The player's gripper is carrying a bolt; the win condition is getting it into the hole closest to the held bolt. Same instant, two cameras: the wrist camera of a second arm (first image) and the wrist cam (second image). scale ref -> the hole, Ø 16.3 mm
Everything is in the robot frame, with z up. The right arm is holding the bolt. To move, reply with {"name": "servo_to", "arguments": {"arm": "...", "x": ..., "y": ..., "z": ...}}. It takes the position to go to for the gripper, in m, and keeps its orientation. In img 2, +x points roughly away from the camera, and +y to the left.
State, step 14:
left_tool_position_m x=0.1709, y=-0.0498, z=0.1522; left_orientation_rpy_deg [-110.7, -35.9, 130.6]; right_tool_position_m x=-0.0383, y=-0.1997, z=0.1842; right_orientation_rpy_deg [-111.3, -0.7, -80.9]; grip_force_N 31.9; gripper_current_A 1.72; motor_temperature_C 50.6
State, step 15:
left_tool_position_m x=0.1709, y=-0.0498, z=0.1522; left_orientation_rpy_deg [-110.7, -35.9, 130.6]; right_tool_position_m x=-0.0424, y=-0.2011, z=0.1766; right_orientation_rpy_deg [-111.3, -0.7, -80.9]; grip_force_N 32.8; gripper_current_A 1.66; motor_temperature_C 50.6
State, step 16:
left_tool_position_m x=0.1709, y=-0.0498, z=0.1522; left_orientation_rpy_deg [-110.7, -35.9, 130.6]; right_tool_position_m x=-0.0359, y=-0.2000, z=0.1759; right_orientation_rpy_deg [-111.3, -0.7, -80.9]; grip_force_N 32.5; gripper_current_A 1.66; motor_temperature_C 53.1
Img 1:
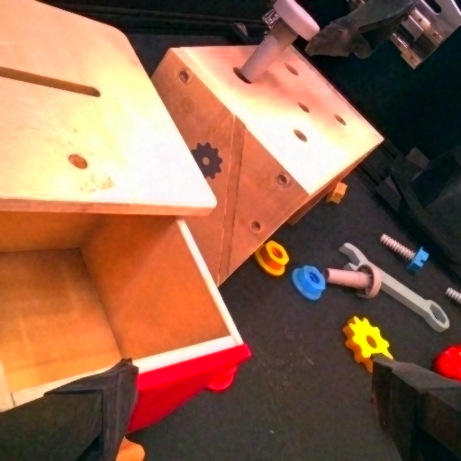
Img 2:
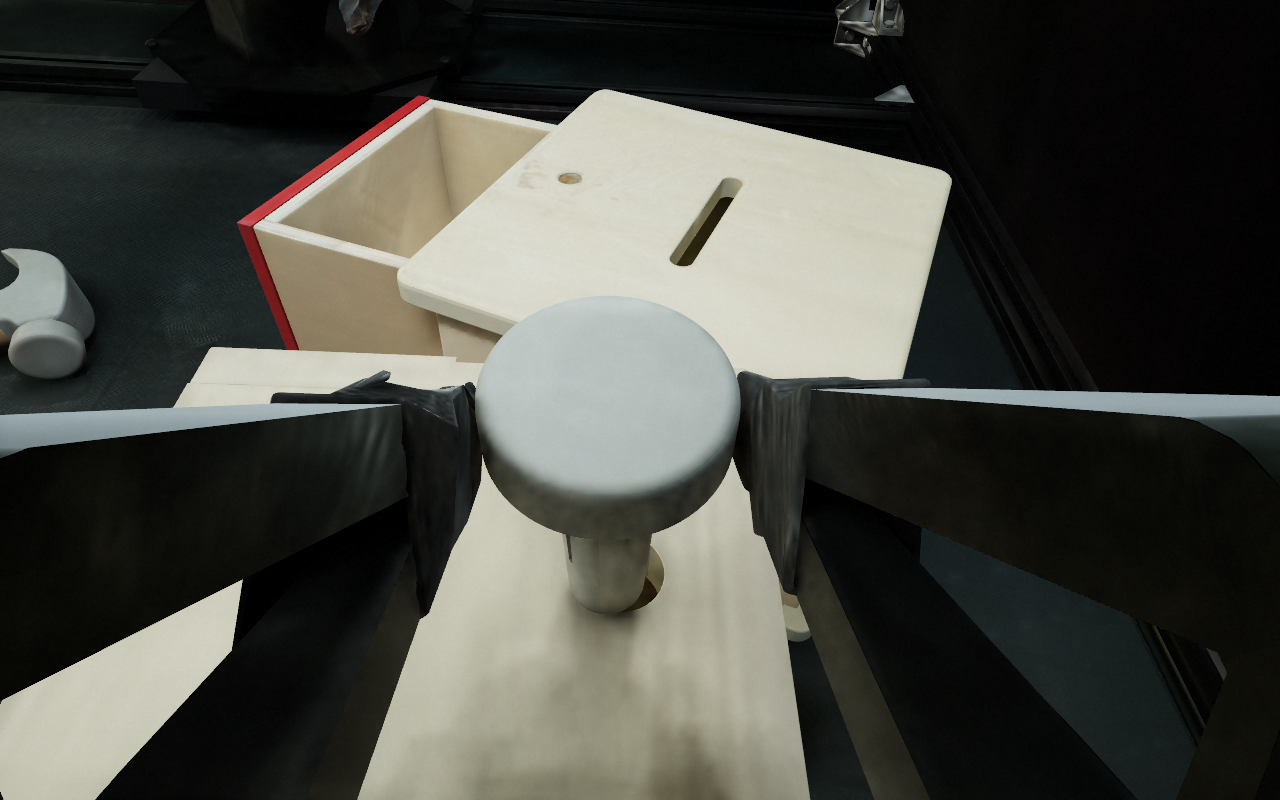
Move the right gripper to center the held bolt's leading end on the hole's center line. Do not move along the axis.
{"name": "servo_to", "arguments": {"arm": "right", "x": -0.0333, "y": -0.2022, "z": 0.1759}}
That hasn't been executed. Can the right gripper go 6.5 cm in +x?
{"name": "servo_to", "arguments": {"arm": "right", "x": 0.0291, "y": -0.2000, "z": 0.1759}}
